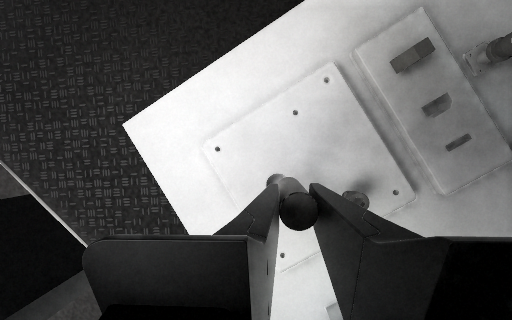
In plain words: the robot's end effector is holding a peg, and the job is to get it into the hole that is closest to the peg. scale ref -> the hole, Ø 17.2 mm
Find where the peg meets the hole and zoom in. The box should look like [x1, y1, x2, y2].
[240, 130, 340, 230]
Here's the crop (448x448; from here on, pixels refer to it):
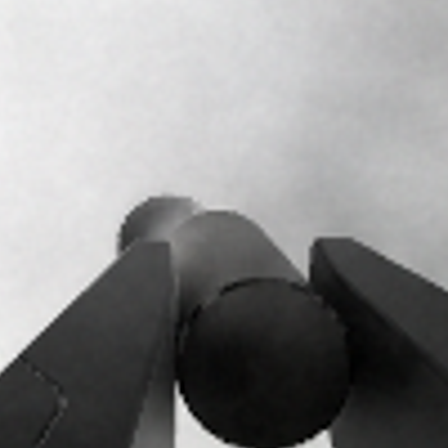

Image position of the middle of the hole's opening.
[171, 248]

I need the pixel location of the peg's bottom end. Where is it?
[218, 266]

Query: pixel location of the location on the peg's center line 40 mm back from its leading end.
[252, 340]

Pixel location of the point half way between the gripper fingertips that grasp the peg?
[226, 285]

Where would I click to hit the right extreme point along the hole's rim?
[226, 249]

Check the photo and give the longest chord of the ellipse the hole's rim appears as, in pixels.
109 px

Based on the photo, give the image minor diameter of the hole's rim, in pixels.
106 px

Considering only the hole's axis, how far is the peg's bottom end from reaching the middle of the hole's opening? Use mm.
Hard to tell from nearly end-on: about 6 to 23 mm. A look from the side would help.

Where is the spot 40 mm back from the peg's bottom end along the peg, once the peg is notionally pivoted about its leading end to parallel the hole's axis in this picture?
[245, 340]

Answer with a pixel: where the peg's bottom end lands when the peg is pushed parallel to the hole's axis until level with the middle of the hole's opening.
[210, 245]

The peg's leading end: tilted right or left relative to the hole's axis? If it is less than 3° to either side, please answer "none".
none

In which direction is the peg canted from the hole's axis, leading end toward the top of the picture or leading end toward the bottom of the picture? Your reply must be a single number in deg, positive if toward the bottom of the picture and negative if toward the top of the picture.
0.0

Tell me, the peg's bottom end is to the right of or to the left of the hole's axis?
right

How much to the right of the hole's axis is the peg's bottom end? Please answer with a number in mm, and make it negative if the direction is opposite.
6

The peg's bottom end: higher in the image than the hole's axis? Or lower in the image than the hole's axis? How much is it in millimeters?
higher, 1 mm
